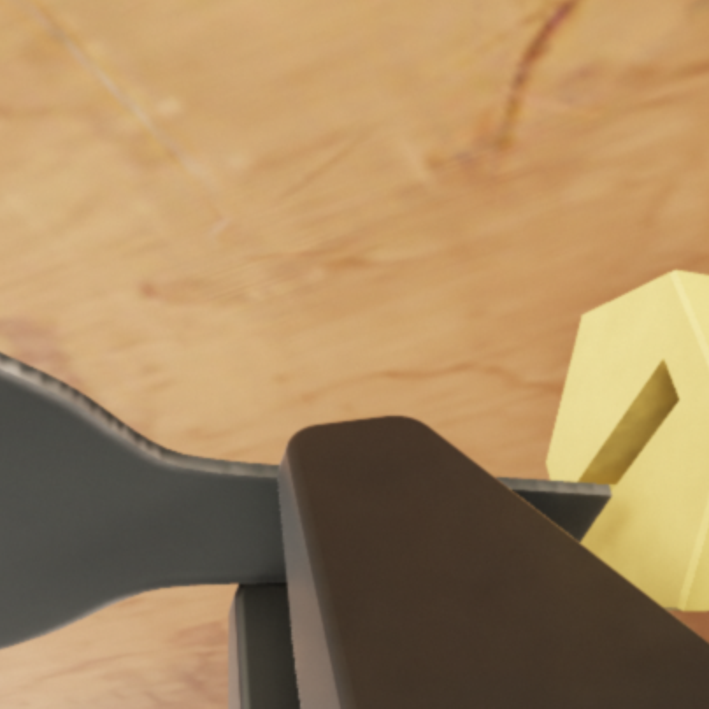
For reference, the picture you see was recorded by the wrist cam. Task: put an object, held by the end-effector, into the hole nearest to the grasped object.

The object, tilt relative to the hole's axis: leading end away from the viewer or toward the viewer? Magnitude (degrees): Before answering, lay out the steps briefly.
Leading end at [582, 531]
30 mm back along its center line: [246, 528]
If it were straight, that would be at [249, 523]
The difference has a component of 3.8 px away from the viewer
At about 2.23 px/mm, that's 3.8 / 2.23 = 1.7 mm
Its tail end leans asin(1.7 / 30) = 3° that way, so its leading end points toward the viewer
=> toward, 3°

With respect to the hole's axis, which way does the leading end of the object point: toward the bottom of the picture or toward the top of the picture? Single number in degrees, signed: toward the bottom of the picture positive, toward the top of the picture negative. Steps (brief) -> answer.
Leading end at [582, 531]
30 mm back along its center line: [246, 528]
If it were straight, that would be at [249, 523]
The difference has a component of 6.9 px toward the bottom of the picture
At about 12.71 px/mm, that's 6.9 / 12.71 = 0.5 mm
Its tail end leans asin(0.5 / 30) = 1° that way, so its leading end points toward the top of the picture
=> -1

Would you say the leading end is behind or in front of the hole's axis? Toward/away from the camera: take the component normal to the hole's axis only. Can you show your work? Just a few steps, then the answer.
Leading end at [582, 531], hole at [624, 444]
Gap along the axis ≈ 3.3 mm
Pushed straight in, it lands at [613, 532]
Its miss has a component of 6.6 px away from the viewer
Scale that way ≈ 5.25 px/mm
Offset = 6.6 / 5.25 = 1.3 mm
=> behind
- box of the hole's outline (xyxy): [576, 357, 679, 523]
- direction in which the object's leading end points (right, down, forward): [0.91, 0.09, 0.40]
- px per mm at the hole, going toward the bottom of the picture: 10.6
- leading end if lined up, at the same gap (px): [593, 442]
